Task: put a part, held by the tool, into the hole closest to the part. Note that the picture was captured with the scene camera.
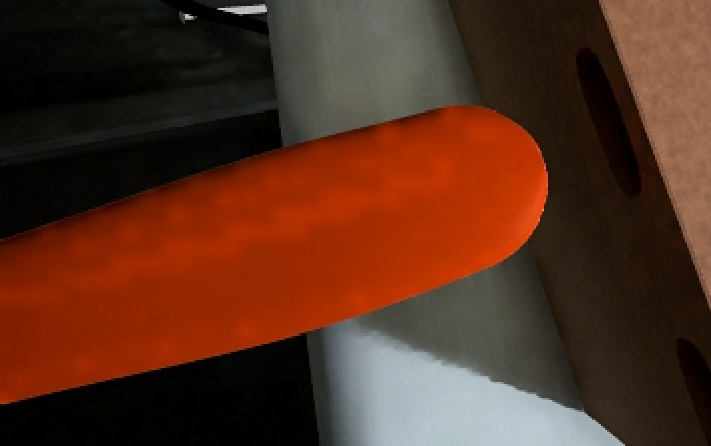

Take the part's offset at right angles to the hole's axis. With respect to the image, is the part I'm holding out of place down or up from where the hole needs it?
down
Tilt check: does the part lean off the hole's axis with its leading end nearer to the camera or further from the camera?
Nearer
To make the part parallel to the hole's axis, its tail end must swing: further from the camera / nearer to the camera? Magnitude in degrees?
Nearer, 7 deg
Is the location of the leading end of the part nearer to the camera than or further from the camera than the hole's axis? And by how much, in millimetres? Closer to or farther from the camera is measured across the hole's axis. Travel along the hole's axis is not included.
Nearer, 4.0 mm
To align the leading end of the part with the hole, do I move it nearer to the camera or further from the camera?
Further
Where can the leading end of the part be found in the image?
(542, 162)
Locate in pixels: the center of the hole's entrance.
(607, 122)
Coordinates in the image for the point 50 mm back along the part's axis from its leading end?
(84, 307)
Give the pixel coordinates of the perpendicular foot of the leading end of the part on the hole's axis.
(529, 146)
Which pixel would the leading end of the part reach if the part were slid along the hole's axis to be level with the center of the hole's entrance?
(623, 135)
